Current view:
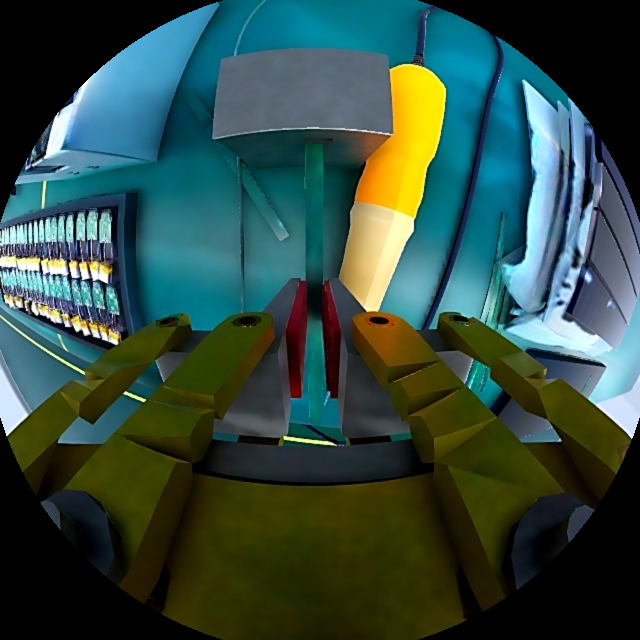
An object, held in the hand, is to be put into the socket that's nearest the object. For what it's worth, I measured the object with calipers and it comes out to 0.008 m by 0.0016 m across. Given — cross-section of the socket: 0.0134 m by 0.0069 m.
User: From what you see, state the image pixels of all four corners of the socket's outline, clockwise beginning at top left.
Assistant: (302, 138), (334, 138), (333, 143), (303, 142)

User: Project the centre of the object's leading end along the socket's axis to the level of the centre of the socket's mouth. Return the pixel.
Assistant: (314, 142)

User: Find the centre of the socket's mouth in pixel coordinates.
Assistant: (318, 140)

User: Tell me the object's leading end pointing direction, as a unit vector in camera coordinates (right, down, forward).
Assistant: [0.00, -0.93, -0.36]

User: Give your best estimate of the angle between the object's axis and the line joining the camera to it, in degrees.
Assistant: 67.1°

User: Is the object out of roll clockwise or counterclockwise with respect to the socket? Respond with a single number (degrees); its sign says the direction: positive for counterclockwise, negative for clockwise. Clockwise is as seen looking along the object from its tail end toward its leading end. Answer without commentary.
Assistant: 1.2

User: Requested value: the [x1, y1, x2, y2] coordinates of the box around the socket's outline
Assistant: [302, 138, 334, 143]

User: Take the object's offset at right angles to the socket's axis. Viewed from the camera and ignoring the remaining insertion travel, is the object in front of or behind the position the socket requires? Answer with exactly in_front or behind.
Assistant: behind

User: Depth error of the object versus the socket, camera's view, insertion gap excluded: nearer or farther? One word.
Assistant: farther

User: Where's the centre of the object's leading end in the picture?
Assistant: (314, 143)

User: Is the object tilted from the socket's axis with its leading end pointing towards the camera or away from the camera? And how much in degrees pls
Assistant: Away, 4.8°

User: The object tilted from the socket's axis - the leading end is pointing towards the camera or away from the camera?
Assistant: Away

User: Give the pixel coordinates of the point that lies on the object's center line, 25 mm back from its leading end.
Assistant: (314, 194)
